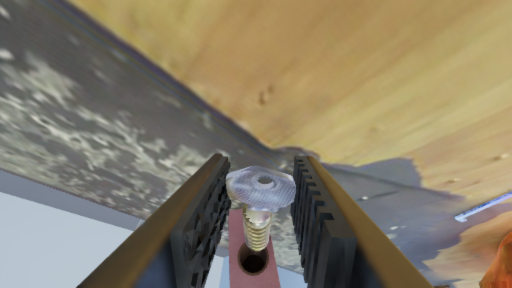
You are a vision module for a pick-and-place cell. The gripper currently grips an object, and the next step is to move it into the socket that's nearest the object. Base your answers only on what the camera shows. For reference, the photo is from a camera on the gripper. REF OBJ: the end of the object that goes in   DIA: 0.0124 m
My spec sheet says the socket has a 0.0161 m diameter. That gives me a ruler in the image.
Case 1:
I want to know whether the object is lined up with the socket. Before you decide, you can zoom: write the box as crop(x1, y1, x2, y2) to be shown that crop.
crop(200, 168, 320, 288)
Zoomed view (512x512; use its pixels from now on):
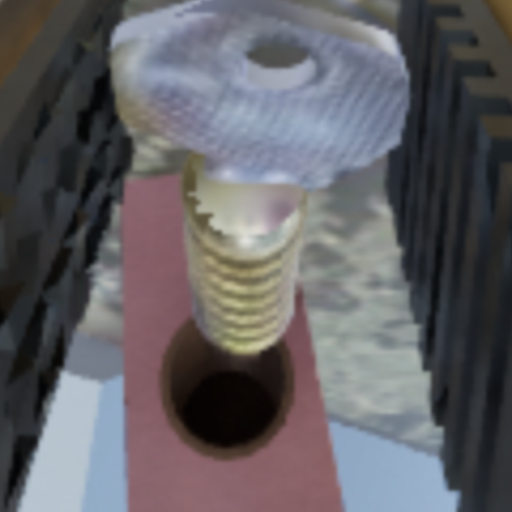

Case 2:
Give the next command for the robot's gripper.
Move the object 2.2 mm left and 1.4 mm closer to the camera. Then slide it straight in.

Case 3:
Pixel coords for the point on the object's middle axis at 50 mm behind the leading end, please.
[246, 34]

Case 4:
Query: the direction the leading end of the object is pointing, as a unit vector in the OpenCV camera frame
[0.00, 0.75, 0.66]

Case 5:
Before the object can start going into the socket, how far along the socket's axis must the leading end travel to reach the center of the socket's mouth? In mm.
22.6 mm

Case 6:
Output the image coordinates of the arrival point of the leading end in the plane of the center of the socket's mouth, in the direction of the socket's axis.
[242, 364]

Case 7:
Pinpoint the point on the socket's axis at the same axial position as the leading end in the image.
[224, 313]
